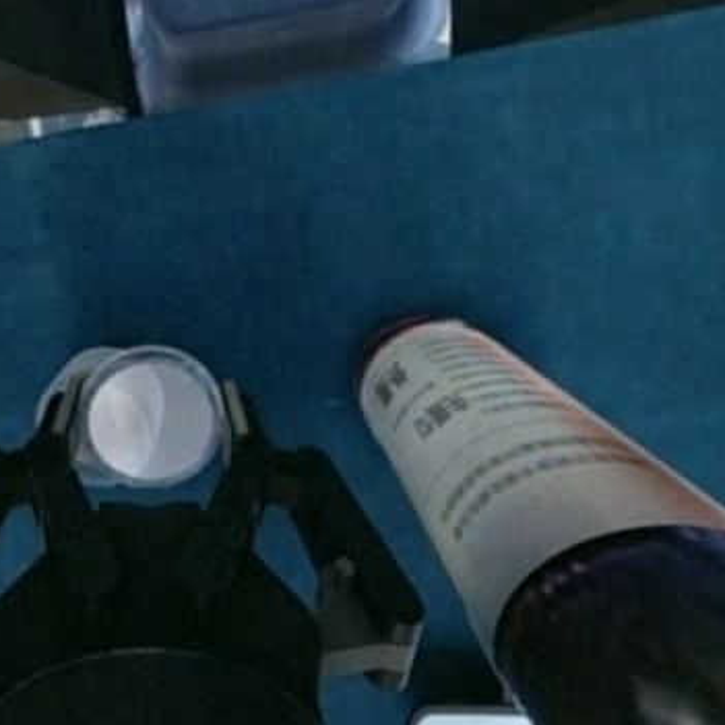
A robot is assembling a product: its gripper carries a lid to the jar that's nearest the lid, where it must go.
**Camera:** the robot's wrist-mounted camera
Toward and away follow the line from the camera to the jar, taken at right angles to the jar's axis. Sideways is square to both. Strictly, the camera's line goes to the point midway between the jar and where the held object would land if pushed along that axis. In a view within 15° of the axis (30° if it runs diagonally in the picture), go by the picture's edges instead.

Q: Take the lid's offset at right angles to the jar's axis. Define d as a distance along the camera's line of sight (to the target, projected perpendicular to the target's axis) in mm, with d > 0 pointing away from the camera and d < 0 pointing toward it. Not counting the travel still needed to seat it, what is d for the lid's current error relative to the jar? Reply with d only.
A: -29.8
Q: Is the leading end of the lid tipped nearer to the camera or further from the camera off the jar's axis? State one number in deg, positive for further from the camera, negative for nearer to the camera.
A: +7
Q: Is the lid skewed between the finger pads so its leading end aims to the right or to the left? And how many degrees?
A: Unclear from this view: probably between 20° left and 10° right. A closer look or another angle would help.
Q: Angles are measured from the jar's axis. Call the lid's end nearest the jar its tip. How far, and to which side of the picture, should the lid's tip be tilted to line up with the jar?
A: 7° to the right
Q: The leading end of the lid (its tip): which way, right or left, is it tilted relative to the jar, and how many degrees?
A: Left, 7°
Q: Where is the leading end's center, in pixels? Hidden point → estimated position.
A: (150, 413)
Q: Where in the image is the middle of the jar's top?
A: (92, 436)
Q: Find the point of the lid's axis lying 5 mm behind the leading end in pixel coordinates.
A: (150, 419)
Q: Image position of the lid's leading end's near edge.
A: (175, 349)
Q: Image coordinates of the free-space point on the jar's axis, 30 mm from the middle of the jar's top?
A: (70, 482)
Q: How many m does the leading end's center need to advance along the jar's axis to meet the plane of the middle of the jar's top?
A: 0.0097 m
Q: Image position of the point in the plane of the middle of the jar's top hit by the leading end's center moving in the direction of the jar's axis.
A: (154, 401)
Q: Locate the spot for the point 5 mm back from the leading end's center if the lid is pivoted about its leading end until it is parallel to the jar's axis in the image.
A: (148, 420)
